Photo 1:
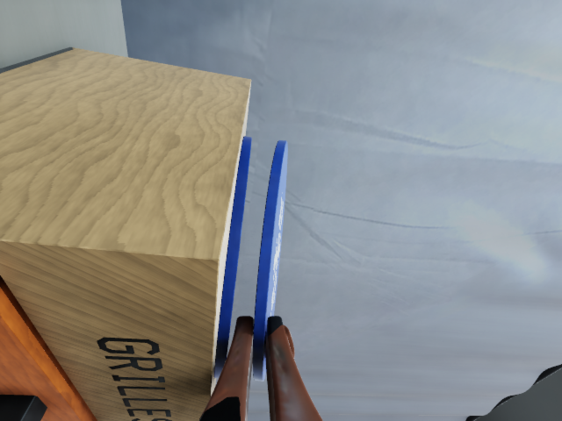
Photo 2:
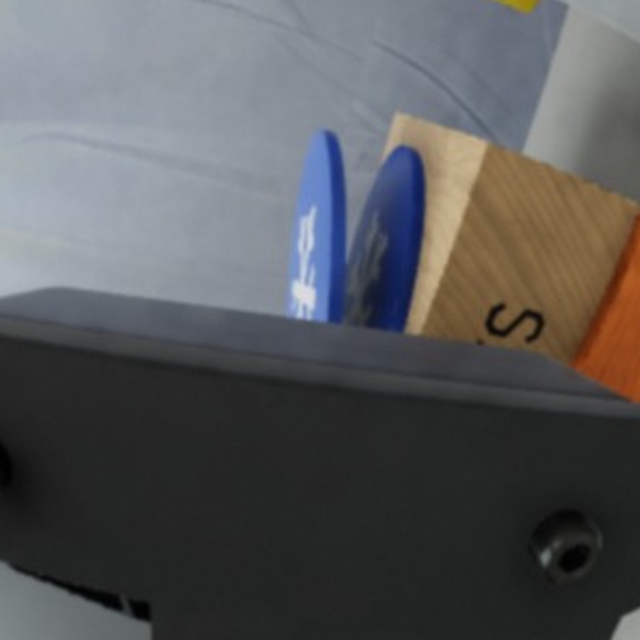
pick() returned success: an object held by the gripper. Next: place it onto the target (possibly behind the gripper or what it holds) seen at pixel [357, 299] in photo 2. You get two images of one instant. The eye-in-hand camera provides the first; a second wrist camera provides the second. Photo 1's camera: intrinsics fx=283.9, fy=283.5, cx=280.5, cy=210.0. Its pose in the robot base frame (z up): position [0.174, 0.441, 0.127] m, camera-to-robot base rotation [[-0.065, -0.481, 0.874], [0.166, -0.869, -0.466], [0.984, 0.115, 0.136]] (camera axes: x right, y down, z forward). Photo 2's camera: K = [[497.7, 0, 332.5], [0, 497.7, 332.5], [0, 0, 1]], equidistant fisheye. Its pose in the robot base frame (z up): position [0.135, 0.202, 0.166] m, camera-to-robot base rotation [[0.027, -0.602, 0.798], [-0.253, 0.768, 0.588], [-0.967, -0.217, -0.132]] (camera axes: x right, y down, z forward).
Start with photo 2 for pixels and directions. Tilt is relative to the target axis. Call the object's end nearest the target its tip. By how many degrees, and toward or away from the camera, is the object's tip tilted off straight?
4 degrees, away from the camera.
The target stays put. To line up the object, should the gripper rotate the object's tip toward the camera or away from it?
Rotate the tip 4° toward the camera.
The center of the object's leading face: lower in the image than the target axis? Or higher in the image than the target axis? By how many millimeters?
Lower, 2 mm
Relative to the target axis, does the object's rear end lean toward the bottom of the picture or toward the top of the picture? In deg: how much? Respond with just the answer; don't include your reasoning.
Down, 9°
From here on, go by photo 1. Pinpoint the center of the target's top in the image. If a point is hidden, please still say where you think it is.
(238, 250)
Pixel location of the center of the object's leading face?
(270, 252)
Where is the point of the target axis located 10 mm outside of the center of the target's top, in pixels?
(253, 251)
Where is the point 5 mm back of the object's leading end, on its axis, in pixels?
(277, 253)
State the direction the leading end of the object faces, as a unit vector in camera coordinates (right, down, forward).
[-1.00, -0.09, 0.04]
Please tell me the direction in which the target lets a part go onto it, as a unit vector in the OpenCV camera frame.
[-0.98, -0.12, -0.14]
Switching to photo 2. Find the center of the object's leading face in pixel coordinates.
(312, 293)
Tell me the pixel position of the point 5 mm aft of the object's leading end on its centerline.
(301, 292)
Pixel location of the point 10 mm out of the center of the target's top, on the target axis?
(337, 294)
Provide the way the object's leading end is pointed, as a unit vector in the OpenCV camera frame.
[0.98, 0.05, 0.18]
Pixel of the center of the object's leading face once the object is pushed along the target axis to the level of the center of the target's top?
(357, 303)
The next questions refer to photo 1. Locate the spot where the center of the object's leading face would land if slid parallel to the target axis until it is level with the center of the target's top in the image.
(238, 249)
